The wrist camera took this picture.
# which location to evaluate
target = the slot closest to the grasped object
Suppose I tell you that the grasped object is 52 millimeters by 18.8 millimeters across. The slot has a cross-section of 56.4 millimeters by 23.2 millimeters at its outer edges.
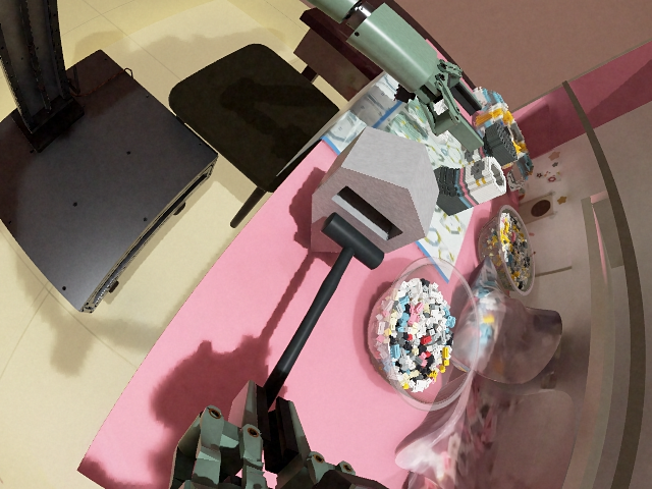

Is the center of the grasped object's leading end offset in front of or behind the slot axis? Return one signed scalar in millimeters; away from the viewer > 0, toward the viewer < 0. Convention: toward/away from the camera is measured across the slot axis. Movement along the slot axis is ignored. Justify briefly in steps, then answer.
Leading end at (358, 232), slot at (367, 215)
Gap along the axis ≈ 6.7 mm
Pushed straight in, it lands at (361, 226)
Its miss has a component of 12.7 px away from the viewer
Scale that way ≈ 0.77 px/mm
Offset = 12.7 / 0.77 = 16.5 mm
Final answer: 16.5

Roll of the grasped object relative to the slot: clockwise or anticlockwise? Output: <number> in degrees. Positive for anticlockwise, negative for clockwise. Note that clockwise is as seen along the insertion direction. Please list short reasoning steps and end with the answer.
Across its leading end, its midline runs from (332, 212) to (381, 251)
Matched to the slot, that would run from (332, 212) to (382, 251)
So it's rolled about 1° clockwise
Final answer: -1

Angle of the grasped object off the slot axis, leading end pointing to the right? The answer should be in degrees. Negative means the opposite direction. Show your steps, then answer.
Leading end at (358, 232)
50 mm back along its center line: (329, 286)
If it were straight, that would be at (332, 286)
The difference has a component of 3.0 px to the left
At about 1.41 px/mm, that's 3.0 / 1.41 = 2.1 mm
Its rear end leans asin(2.1 / 50) = 2° that way, so its leading end points to the right
Final answer: 2
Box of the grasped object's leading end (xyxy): [332, 210, 383, 252]
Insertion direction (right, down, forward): [0.42, -0.77, 0.48]
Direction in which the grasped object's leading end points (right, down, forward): [0.46, -0.78, 0.42]
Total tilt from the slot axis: 4 deg
